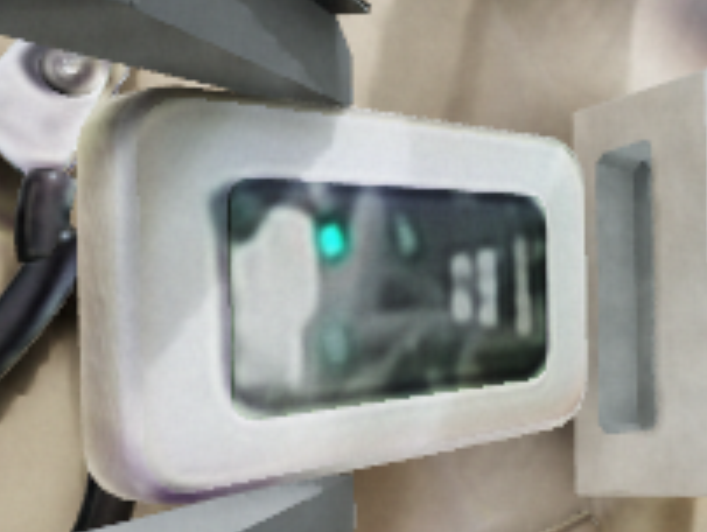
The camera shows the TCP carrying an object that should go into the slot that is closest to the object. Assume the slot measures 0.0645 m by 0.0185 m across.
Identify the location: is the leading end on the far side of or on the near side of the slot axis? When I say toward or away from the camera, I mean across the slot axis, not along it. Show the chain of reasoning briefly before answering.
Leading end at (565,282), slot at (625,286)
Gap along the axis ≈ 10.5 mm
Pushed straight in, it lands at (601,286)
Its miss has a component of 23.1 px to the far side
Scale that way ≈ 2.99 px/mm
Offset = 23.1 / 2.99 = 7.7 mm
Answer: far side

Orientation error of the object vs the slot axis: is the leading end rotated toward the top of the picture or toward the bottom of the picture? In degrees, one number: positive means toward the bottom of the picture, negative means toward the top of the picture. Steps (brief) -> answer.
Leading end at (565,282)
50 mm back along its center line: (374,287)
If it were straight, that would be at (351,258)
The difference has a component of 26.0 px toward the bottom of the picture
At about 5.5 px/mm, that's 26.0 / 5.5 = 4.7 mm
Its rear end leans asin(4.7 / 50) = 5° that way, so its leading end points toward the top of the picture
Answer: -5

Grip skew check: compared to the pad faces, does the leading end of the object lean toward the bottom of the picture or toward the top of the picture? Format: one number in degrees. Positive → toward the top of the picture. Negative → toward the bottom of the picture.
1

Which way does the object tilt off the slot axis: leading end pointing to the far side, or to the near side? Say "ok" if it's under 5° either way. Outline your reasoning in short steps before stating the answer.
If it were straight, the object would be seen about 51° from end-on
It's seen about 42° from end-on
Its rear end leans 51 - 42 = 9° to the near side, so its leading end points to the far side
Answer: far side

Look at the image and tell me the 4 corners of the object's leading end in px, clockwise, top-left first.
(538,168), (587,164), (591,398), (543,395)

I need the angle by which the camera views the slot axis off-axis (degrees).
48°
